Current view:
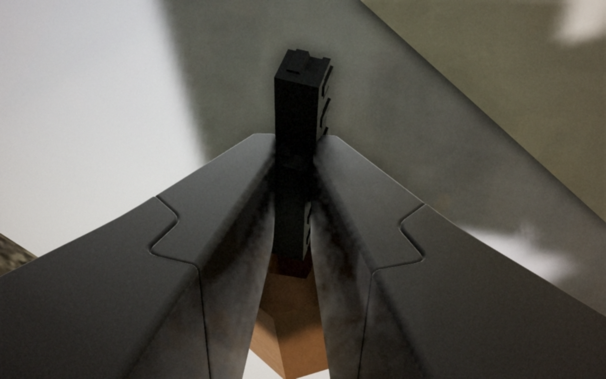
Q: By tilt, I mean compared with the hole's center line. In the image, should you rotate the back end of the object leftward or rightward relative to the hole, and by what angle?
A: Leftward, 5°
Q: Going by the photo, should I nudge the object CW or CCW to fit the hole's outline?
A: Nudge it 4° CCW.
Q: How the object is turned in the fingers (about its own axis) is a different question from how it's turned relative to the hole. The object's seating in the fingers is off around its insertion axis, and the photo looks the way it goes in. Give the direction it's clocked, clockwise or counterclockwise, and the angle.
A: clockwise, 16°
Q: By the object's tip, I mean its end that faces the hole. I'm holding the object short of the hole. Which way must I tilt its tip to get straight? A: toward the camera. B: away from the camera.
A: A
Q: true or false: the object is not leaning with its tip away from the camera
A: false
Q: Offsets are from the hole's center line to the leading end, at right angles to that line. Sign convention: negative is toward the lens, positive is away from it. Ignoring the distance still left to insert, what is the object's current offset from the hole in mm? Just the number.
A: 2.3
